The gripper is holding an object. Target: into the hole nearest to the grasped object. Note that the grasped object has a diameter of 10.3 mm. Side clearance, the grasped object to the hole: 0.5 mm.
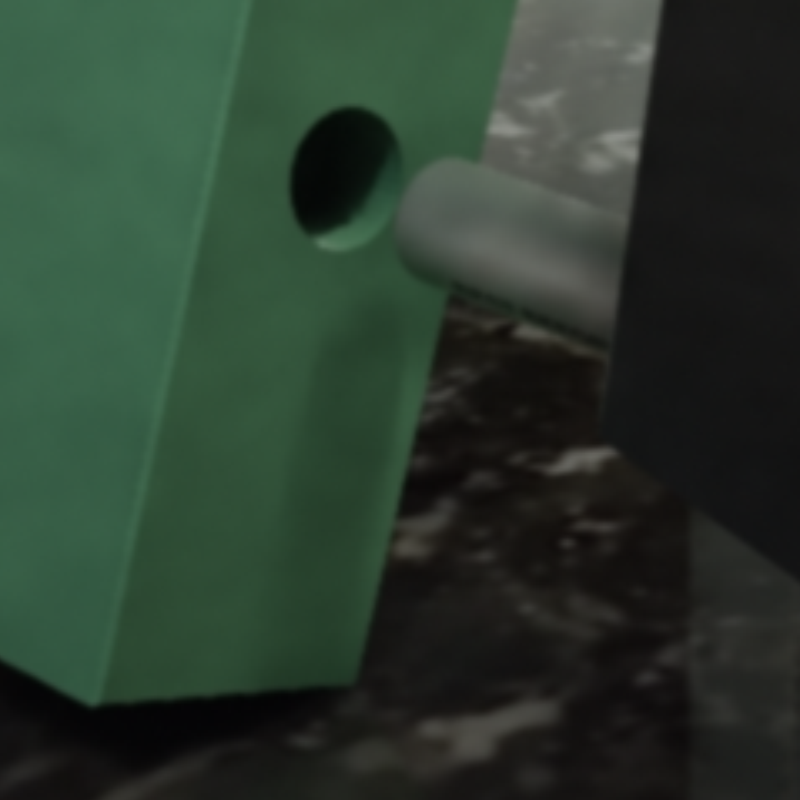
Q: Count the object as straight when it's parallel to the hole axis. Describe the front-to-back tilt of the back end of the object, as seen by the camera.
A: Leaning away from the camera
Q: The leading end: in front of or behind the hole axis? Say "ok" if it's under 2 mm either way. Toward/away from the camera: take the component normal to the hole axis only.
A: behind
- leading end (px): (435, 218)
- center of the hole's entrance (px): (348, 179)
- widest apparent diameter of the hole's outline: 144 px
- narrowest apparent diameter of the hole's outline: 111 px
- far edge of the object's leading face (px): (477, 231)
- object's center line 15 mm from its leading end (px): (580, 273)
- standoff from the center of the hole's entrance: 5.0 mm
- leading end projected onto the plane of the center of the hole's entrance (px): (390, 203)
